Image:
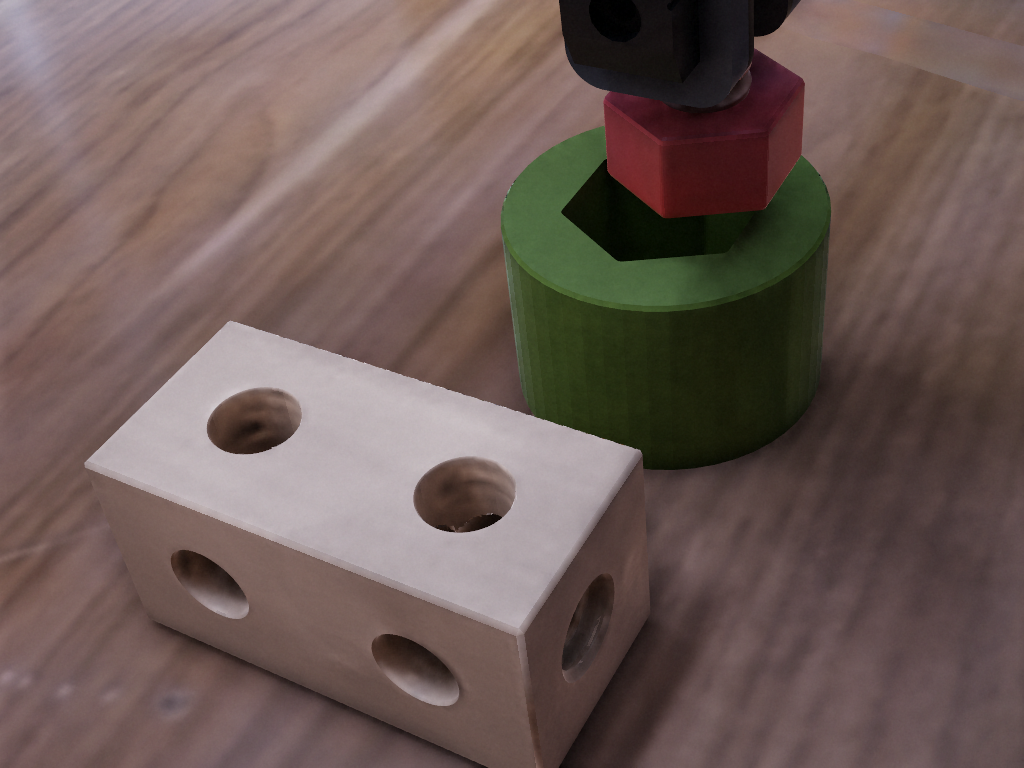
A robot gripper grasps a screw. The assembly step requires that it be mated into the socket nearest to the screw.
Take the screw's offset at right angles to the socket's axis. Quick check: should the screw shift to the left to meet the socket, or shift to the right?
It should shift to the left.
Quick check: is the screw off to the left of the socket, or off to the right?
It's off to the right.
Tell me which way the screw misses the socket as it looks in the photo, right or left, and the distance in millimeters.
Right, 5.7 millimeters
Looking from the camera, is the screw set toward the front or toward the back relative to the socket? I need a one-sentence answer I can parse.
It is set toward the front.
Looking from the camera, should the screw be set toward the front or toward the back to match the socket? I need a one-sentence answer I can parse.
It should be set toward the back.
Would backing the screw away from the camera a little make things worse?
No
